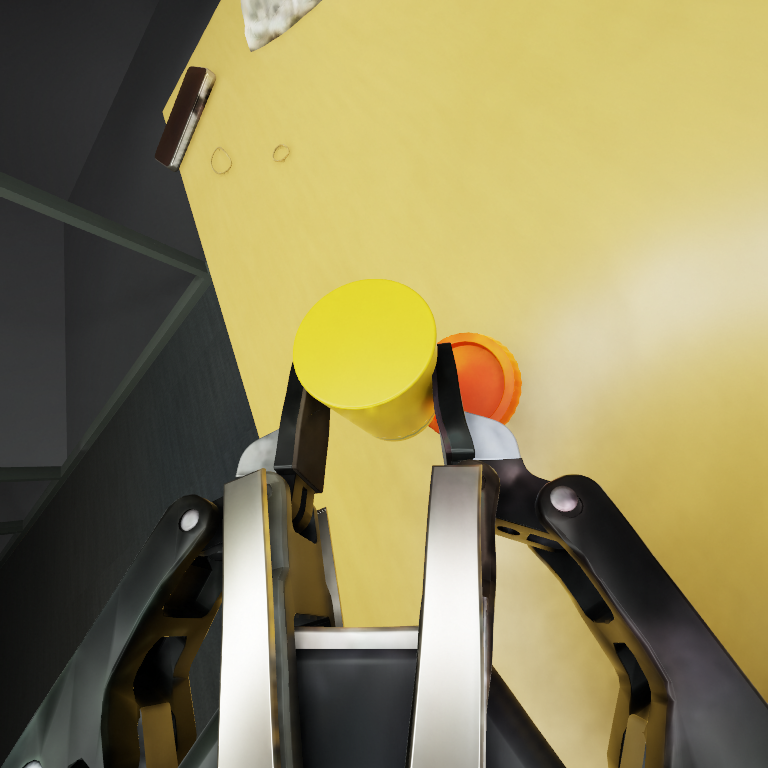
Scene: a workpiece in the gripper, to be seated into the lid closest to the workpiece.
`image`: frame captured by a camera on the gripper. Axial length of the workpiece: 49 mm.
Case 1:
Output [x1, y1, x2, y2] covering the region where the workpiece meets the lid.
[160, 270, 570, 680]
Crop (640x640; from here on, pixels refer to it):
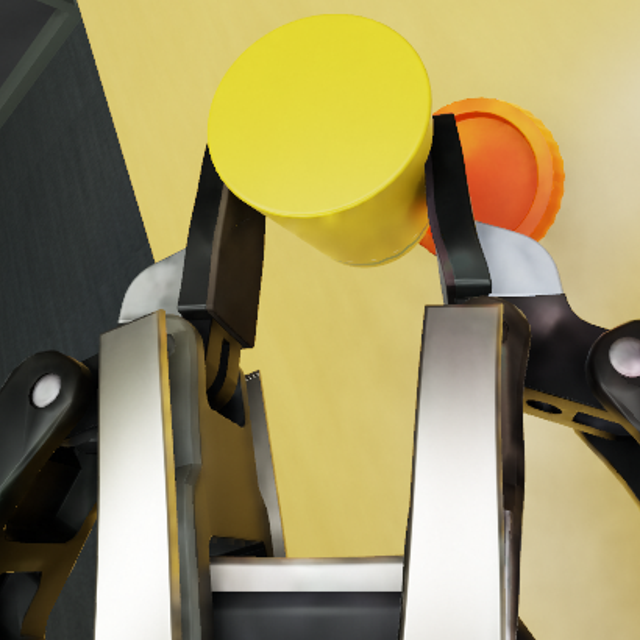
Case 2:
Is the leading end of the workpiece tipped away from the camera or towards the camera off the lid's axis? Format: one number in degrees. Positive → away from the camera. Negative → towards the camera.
17
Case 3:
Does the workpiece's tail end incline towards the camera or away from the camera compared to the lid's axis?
Towards
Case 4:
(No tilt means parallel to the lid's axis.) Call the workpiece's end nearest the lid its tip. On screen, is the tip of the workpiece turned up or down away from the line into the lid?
down
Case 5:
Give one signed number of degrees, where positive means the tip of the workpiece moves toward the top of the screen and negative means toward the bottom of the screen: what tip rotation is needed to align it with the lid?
19
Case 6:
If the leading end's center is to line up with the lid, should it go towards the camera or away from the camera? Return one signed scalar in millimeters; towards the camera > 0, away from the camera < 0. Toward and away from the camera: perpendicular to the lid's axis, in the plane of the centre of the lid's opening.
11.4
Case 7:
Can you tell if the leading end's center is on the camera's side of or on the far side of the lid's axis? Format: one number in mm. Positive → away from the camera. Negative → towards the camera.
11.4
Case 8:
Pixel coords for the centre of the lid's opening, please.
(467, 179)
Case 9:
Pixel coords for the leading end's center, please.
(367, 202)
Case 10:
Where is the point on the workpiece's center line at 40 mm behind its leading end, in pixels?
(327, 130)
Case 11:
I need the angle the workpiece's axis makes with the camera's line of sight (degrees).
24°
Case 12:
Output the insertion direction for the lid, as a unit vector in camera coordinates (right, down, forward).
[0.58, 0.16, 0.80]
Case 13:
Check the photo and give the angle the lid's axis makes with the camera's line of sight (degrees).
25°
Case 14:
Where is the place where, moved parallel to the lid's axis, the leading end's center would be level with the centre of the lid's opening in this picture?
(420, 214)
